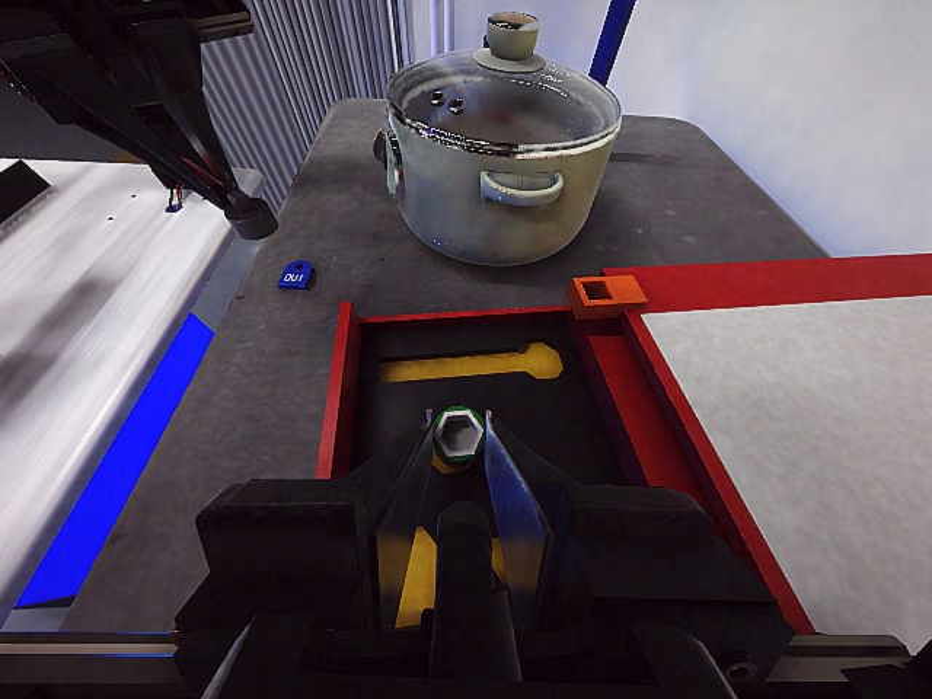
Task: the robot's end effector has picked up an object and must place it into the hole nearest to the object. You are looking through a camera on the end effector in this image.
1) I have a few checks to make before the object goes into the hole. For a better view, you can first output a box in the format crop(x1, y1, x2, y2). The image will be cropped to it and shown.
crop(390, 340, 540, 490)
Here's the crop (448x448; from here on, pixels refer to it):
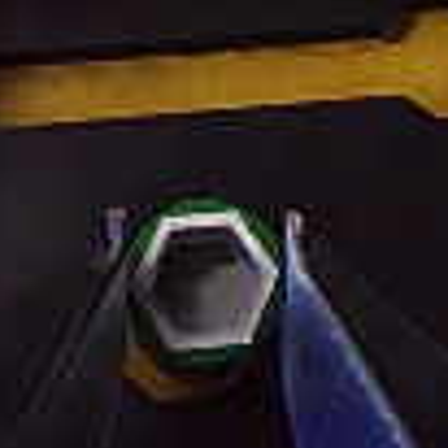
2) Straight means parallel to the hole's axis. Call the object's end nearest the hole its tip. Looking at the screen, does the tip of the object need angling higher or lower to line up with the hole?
Lower
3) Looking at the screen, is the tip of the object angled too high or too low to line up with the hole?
Too high
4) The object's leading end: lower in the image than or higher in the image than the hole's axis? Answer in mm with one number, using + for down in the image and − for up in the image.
0
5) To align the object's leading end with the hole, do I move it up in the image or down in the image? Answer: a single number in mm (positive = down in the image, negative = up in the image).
0
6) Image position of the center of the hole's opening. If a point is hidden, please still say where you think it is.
(181, 319)
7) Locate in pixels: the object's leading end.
(201, 309)
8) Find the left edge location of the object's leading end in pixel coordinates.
(131, 308)
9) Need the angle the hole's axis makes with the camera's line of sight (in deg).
14
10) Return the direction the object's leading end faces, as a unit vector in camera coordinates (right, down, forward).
[-0.05, 0.46, 0.89]
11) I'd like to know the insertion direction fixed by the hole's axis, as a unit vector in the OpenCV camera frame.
[-0.05, 0.53, 0.85]
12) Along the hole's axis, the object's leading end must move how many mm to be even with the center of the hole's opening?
Can't tell exactly when looking along the axis: about 0 to 9 mm. A look from the side would settle it.
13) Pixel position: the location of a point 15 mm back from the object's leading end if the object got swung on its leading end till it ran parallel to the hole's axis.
(203, 282)
